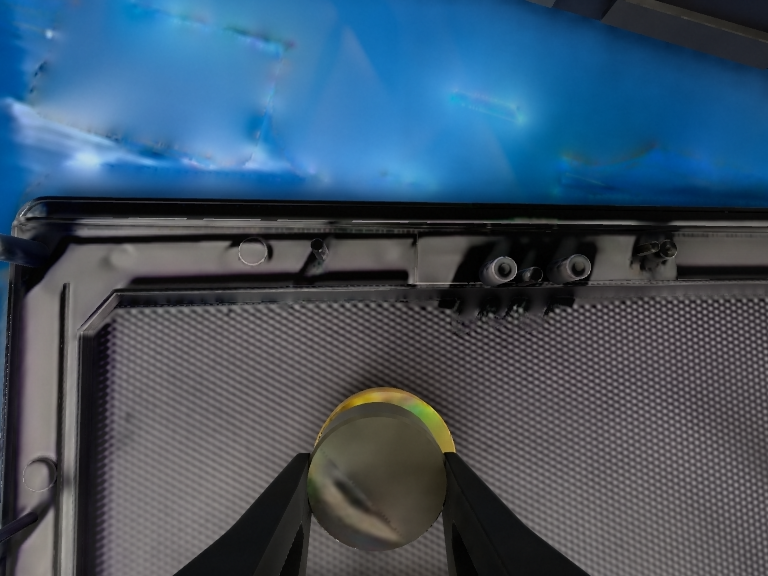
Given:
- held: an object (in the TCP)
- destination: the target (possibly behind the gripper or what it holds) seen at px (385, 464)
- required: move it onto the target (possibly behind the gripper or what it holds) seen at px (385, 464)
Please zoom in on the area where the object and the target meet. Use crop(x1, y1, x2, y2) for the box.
crop(250, 306, 520, 576)
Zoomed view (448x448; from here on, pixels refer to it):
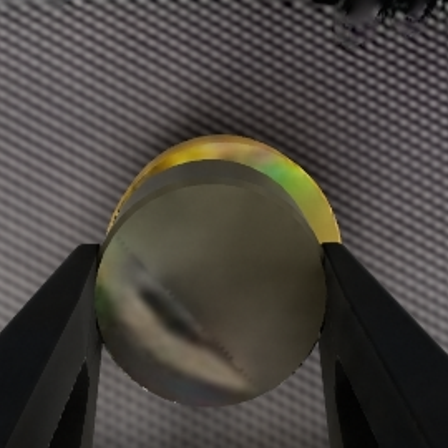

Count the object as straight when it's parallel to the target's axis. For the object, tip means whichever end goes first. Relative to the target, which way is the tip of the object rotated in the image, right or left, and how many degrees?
Right, 3 degrees

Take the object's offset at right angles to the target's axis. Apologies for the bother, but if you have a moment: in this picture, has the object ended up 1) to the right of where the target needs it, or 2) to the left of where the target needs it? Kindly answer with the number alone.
2

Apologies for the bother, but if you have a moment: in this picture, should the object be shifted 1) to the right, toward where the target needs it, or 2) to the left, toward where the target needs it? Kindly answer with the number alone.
1

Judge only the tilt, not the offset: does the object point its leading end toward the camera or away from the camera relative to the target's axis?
Toward

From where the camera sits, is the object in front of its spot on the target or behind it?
in front

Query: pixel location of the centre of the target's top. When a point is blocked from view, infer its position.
(224, 263)

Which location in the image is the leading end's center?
(210, 260)

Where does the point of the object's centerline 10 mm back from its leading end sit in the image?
(211, 296)

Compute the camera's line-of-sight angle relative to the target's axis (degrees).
18°

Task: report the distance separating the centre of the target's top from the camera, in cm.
12.6 cm

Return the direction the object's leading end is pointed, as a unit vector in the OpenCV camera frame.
[-0.03, -0.08, 1.00]

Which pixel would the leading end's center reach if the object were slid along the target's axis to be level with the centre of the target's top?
(207, 242)

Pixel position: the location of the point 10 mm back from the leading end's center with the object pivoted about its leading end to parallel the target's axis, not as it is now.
(212, 284)
